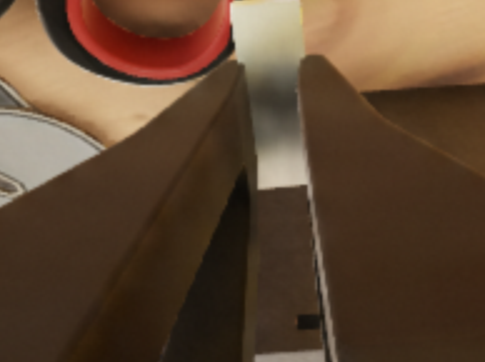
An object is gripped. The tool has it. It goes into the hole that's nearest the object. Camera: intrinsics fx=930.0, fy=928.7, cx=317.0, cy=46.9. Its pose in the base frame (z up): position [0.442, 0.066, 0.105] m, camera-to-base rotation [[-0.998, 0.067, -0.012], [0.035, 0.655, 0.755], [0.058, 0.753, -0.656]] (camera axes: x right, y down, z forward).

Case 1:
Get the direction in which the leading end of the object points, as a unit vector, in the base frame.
[-0.03, 0.97, 0.23]
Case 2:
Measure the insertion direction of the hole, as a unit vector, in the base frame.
[0.00, 1.00, 0.00]
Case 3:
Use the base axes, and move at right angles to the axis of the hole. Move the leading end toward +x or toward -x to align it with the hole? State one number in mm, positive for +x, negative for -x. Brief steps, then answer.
Move to the right ≈ 4.1 mm, along [-1.00, 0.00, -0.03]
Move further from the camera ≈ -7.9 mm, along [0.03, 0.00, -1.00]
x: 4.1 × -1.0 + -7.9 × 0.03 = -4.3 mm
Answer: -4.3
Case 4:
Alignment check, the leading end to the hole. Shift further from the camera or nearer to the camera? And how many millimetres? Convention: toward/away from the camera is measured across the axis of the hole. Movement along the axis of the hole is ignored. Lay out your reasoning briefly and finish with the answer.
Leading end at [286, 183], hole at [327, 320]
Gap along the axis ≈ 26.7 mm
Pushed straight in, it lands at [297, 276]
Its miss has a component of 47.2 px further from the camera
Scale that way ≈ 6.01 px/mm
Offset = 47.2 / 6.01 = 7.9 mm
Answer: 7.9 mm nearer
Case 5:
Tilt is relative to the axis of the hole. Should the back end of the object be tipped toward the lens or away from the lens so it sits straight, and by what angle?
Toward the lens, 14°
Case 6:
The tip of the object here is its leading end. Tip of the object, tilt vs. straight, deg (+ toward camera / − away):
14°
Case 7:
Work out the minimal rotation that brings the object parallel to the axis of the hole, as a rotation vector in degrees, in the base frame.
[-13, 0, -2]
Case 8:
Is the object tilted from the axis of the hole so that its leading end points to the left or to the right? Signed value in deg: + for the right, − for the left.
+1
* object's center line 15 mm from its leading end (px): [275, 97]
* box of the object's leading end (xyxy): [255, 177, 318, 190]
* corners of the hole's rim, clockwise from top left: [295, 315], [357, 310], [358, 326], [296, 330]
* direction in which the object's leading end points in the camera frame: [0.08, 0.81, 0.58]
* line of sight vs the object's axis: 46°
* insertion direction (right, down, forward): [0.03, 0.66, 0.75]
